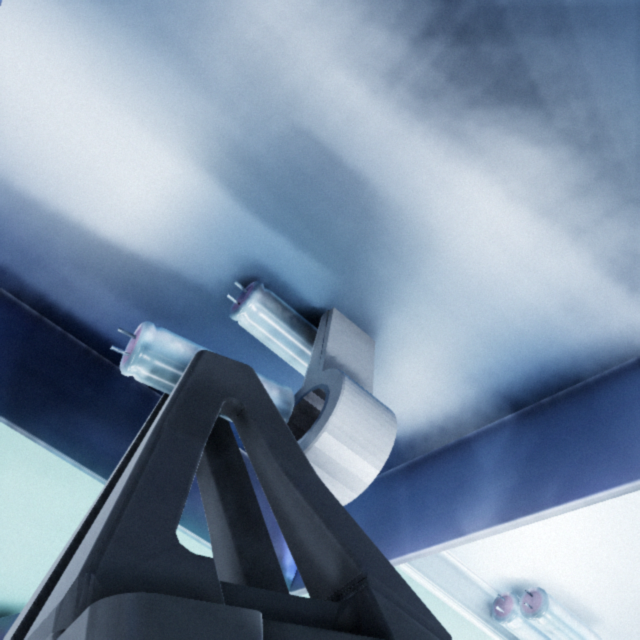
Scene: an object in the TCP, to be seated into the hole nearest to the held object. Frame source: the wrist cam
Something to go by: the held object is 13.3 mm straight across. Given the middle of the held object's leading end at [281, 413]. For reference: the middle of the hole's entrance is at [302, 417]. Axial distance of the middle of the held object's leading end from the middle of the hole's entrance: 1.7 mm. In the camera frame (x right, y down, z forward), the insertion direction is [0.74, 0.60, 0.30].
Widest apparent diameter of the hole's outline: 70 px
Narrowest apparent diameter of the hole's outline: 25 px
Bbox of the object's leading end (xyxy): [267, 388, 296, 439]
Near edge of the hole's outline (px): [313, 424]
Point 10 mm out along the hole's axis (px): [270, 393]
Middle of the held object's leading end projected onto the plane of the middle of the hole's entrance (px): [286, 417]
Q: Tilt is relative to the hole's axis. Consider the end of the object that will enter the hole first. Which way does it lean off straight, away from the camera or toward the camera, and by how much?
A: Away from the camera, 3°
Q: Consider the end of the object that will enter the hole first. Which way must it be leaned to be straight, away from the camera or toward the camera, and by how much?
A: Toward the camera, 3°
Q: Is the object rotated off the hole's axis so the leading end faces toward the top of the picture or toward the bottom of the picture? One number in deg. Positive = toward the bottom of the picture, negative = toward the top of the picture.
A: -11
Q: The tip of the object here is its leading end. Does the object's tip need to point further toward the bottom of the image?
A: Yes
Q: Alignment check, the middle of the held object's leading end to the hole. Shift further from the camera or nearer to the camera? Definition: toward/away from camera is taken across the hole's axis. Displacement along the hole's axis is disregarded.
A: Nearer
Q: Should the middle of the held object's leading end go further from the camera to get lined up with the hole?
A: No
